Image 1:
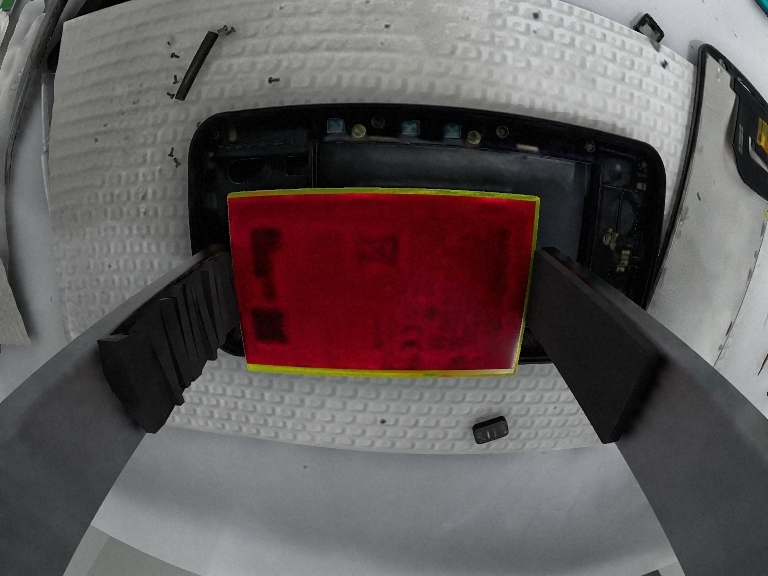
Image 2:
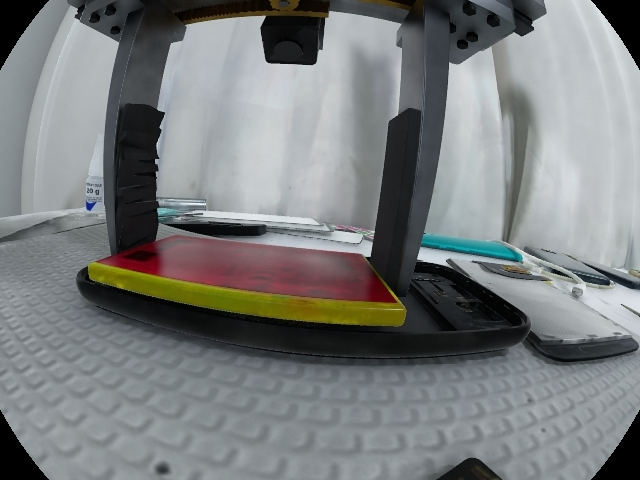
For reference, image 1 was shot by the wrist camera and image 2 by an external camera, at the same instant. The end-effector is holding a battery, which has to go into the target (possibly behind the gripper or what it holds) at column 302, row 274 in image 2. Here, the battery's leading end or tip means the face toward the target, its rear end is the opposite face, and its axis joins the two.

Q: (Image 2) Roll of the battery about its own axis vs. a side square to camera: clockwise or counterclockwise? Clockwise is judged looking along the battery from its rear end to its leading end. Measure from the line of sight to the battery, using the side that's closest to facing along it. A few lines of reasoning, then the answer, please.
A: Across its leading end, its midline runs from x=140, y=258 to x=376, y=286
Square to the camera, that would run from x=124, y=266 to x=365, y=275
So it's rolled about 15° clockwise
=> clockwise
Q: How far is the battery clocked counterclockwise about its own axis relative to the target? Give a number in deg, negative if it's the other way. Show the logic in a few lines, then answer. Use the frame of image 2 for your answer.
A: Across its leading end, its midline runs from x=140, y=258 to x=376, y=286
Matched to the target, that would run from x=141, y=258 to x=377, y=287
So it's rolled about 1° counterclockwise
=> 1
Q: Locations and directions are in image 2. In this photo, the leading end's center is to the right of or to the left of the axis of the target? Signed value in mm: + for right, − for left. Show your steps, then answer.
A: Leading end at x=245, y=274, target at x=302, y=274
Gap along the axis ≈ 1.5 mm
Pushed straight in, it lands at x=245, y=279
Its miss has a component of 57.4 px left
Scale that way ≈ 3.25 px/mm
Offset = 57.4 / 3.25 = 17.7 mm
=> -17.7
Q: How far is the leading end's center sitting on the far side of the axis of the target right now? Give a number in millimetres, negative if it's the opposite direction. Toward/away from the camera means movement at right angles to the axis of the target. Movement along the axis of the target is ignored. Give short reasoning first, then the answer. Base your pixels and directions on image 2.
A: Image 2: leading end at x=245, y=274, target at x=302, y=274
Image 1: leading end at x=381, y=286, target at x=447, y=245
Let g be the gap along the axis, d the offset away from image 2's camera, and s the offset to the right in image 2
s ≈ -17.6 mm
In image 2 it looks -1.8 mm out along the axis: 0.95 g + 0.31 d + 0.04 s = -1.8
In image 1 it looks -2.4 mm out along the axis: 0.25 g - 0.8 d + 0.54 s = -2.4
Solving: g = 1.6 mm, d = -8.4 mm
=> -8.4
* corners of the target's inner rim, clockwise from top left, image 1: x=188, y=121, x=668, y=152, x=631, y=356, x=209, y=352
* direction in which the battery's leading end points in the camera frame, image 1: [0.01, -0.31, 0.95]
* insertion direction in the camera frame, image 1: [0.01, -0.31, 0.95]
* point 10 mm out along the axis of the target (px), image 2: x=305, y=244
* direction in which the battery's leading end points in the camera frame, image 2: [-0.10, 0.98, 0.17]
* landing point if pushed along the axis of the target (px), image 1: x=381, y=284
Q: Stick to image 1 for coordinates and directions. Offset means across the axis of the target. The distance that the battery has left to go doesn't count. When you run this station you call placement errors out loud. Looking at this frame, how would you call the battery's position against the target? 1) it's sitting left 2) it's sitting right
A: 1
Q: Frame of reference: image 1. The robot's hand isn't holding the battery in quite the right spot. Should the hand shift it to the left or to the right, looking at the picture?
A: It should shift it to the right.
